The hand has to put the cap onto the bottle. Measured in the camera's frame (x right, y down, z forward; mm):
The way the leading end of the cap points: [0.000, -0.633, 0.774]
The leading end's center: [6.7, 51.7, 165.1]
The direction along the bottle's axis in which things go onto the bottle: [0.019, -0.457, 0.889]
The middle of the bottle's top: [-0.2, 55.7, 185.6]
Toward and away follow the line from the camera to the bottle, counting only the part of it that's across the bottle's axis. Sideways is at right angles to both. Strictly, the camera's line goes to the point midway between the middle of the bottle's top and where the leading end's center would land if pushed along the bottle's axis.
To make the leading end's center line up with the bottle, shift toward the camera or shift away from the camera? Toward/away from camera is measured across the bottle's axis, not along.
Away
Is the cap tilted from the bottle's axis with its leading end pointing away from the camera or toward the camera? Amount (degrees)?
Toward, 12.0°
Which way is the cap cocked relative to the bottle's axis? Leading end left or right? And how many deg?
Left, 1.0°
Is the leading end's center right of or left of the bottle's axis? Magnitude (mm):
Right, 7.3 mm
